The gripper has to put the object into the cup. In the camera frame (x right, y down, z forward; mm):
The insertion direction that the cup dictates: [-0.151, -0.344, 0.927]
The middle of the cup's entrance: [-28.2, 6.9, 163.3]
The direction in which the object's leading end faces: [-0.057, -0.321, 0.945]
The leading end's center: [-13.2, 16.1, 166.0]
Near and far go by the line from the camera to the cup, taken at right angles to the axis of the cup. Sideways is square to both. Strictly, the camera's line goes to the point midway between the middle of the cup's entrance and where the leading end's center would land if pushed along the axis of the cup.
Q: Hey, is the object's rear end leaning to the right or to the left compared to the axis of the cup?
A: Left
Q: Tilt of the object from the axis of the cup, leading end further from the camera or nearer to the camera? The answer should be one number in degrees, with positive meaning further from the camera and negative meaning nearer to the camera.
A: 2
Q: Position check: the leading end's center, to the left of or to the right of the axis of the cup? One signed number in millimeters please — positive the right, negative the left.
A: 14.5
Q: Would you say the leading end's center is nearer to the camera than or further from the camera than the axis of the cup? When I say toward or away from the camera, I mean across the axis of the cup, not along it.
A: Further
